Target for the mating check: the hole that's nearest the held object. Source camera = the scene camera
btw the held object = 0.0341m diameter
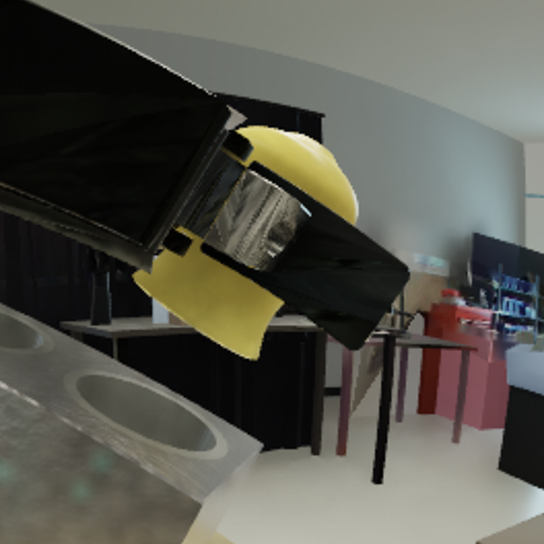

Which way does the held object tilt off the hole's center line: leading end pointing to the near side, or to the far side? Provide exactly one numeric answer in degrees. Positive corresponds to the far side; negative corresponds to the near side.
0

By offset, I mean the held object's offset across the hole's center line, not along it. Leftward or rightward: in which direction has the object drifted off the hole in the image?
Rightward

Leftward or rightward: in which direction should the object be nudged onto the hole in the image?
Leftward

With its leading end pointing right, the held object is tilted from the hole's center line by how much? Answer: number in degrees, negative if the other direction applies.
-9

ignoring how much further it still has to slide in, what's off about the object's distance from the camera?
it's too far

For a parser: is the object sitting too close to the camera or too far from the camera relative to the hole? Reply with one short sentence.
It is too far from the camera.
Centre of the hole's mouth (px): (147, 410)
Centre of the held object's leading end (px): (195, 316)
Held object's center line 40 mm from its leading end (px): (293, 177)
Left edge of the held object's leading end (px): (132, 275)
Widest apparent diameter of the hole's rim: 153 px
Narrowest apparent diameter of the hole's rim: 45 px
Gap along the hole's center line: 23.8 mm
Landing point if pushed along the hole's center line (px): (154, 404)
